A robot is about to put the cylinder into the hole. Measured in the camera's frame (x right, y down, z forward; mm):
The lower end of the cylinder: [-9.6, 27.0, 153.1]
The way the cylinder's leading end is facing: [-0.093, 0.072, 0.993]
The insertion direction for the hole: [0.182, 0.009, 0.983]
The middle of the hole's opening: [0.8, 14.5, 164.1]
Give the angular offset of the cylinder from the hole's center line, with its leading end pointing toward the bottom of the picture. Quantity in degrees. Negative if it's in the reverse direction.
3.6
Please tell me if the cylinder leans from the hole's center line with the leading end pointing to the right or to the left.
Left
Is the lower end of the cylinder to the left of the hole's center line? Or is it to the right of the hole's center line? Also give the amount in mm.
8.2 mm left
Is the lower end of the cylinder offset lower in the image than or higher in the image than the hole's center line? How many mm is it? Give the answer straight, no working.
12.6 mm lower
